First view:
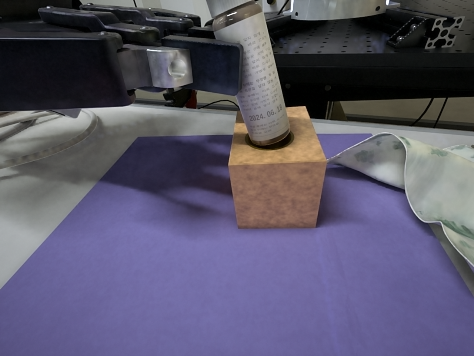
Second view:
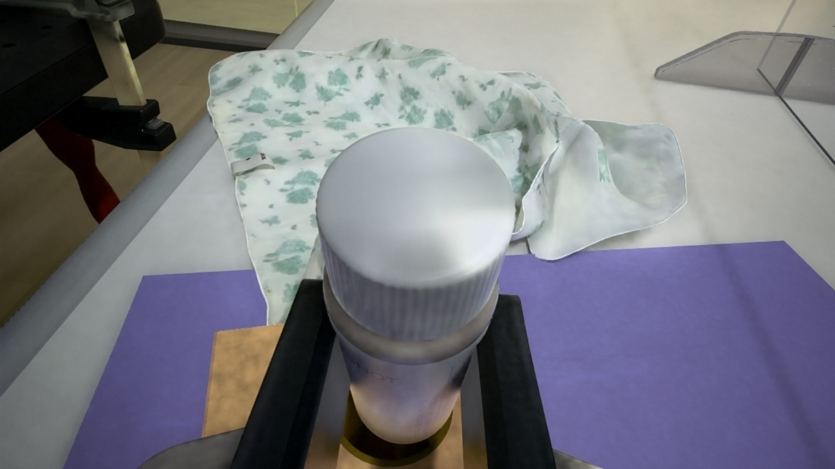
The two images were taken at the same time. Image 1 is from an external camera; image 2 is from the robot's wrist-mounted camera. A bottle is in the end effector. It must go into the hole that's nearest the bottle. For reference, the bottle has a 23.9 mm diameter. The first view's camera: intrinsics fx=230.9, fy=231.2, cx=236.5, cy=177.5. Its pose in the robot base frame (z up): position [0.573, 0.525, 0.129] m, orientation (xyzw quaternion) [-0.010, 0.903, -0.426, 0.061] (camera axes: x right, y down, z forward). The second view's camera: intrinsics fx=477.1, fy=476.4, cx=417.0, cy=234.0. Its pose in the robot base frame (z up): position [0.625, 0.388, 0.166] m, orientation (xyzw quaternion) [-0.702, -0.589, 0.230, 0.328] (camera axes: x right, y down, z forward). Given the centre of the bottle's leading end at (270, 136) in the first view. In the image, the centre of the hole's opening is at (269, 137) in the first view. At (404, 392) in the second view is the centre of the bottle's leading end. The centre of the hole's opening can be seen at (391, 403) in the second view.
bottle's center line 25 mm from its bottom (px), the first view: (258, 94)
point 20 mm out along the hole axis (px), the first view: (268, 105)
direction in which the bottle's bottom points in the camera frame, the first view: [0.33, 0.78, 0.53]
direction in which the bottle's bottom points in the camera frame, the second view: [-0.04, 0.54, 0.84]
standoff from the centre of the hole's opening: 2.5 mm
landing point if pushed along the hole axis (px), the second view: (403, 397)
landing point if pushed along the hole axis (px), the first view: (270, 139)

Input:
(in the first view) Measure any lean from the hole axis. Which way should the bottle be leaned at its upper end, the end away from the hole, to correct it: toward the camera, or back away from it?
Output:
Toward the camera

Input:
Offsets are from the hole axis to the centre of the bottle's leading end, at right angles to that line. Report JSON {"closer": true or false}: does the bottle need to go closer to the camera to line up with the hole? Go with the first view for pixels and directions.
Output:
{"closer": false}

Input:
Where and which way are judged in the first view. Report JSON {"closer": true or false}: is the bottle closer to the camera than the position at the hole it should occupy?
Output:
{"closer": true}

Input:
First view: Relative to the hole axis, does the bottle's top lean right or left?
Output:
left

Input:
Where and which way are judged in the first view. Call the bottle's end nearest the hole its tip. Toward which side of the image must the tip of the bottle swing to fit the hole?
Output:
Left

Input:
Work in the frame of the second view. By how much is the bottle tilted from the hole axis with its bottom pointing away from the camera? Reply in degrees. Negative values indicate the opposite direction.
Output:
14

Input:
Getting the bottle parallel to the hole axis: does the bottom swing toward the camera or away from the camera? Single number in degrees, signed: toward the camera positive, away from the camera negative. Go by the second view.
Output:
14
